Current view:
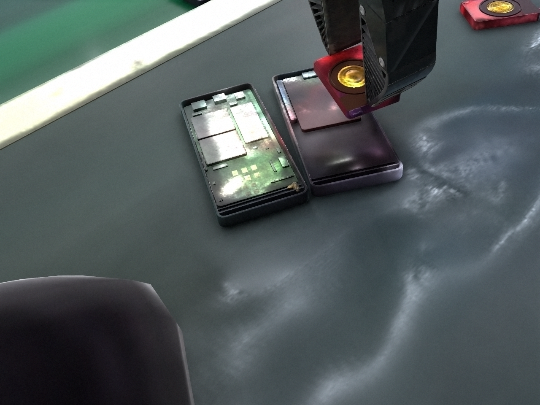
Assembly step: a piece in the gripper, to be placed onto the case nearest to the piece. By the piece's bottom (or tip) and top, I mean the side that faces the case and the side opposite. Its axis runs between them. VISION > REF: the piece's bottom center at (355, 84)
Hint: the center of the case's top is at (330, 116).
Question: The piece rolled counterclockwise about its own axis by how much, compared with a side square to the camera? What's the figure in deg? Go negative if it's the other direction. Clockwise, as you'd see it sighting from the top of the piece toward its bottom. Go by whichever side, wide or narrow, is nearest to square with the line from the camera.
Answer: +29
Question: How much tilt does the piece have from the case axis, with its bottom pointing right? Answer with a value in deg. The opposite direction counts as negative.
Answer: -2
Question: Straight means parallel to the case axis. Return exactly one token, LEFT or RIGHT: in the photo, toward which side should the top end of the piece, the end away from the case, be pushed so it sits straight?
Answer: LEFT
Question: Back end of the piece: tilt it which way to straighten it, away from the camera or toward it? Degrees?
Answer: Away from the camera, 9°
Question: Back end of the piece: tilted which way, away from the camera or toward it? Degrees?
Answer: Toward the camera, 9°
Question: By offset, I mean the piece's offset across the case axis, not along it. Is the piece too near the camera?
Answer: No
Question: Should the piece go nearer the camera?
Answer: Yes
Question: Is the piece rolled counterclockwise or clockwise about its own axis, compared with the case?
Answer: counterclockwise
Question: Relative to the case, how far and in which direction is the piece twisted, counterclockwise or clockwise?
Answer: It's twisted 10° counterclockwise.
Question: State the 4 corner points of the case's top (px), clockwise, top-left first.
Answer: (269, 75), (344, 60), (406, 168), (311, 189)
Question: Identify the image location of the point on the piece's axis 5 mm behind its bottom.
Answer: (355, 78)
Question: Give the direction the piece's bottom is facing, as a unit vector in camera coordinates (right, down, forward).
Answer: [0.09, 0.58, 0.81]
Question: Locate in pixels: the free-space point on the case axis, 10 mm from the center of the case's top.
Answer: (329, 102)
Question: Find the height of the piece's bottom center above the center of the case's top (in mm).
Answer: 16.2 mm
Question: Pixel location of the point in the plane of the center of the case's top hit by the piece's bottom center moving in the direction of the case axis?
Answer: (355, 107)
